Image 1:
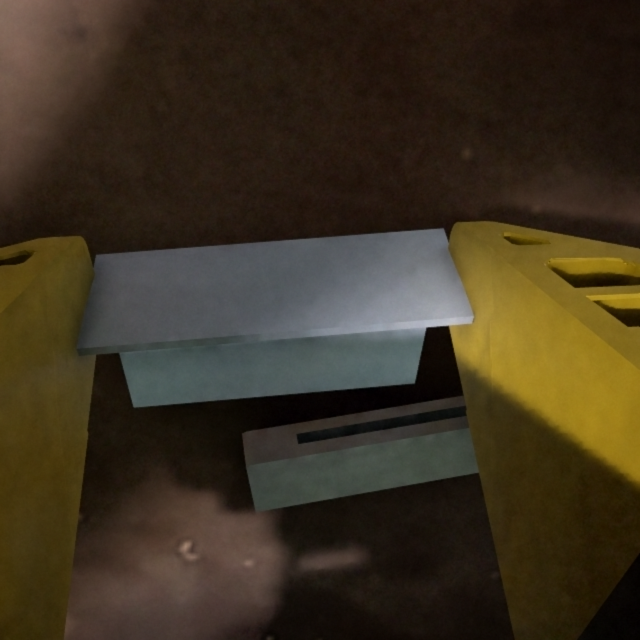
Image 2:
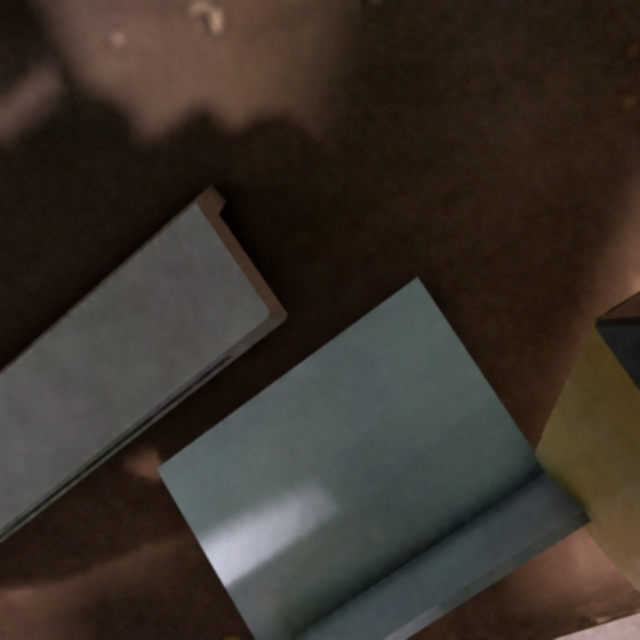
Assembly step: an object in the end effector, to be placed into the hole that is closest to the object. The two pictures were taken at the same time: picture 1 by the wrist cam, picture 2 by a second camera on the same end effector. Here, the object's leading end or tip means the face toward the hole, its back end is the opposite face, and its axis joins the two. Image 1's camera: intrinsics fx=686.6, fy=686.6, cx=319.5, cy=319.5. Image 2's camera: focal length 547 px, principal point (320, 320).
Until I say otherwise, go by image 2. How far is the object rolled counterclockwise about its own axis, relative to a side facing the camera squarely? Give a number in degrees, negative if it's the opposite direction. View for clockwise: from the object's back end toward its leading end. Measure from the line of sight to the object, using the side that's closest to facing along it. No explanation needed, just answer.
13.7
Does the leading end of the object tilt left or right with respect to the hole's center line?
left
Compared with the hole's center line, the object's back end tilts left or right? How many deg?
2.2° right
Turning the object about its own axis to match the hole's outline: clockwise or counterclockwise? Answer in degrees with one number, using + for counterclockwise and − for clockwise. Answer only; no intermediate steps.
5.0
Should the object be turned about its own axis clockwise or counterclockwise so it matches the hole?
counterclockwise
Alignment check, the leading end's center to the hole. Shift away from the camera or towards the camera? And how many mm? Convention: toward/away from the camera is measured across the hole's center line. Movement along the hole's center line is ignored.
8 mm away
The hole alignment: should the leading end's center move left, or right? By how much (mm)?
31 mm left
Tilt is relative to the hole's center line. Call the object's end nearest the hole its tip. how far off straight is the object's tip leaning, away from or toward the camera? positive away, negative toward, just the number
-4.9°
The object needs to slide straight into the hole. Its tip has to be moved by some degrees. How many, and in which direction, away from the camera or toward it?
4.9 degrees, away from the camera.
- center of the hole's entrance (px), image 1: (436, 415)
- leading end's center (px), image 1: (275, 392)
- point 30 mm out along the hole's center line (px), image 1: (456, 324)
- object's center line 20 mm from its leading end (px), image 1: (267, 322)
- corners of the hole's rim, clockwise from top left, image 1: (296, 433), (567, 388), (571, 398), (298, 444)
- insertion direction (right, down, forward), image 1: [0.01, 0.63, 0.78]
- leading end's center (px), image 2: (282, 376)
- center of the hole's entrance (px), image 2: (105, 454)
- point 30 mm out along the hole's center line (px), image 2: (196, 614)
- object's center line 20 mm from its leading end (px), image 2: (352, 475)
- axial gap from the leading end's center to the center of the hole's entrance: 6 mm
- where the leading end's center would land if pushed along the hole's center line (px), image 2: (262, 345)
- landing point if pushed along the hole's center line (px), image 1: (277, 409)
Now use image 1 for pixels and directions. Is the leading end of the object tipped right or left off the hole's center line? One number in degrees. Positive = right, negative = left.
0.9
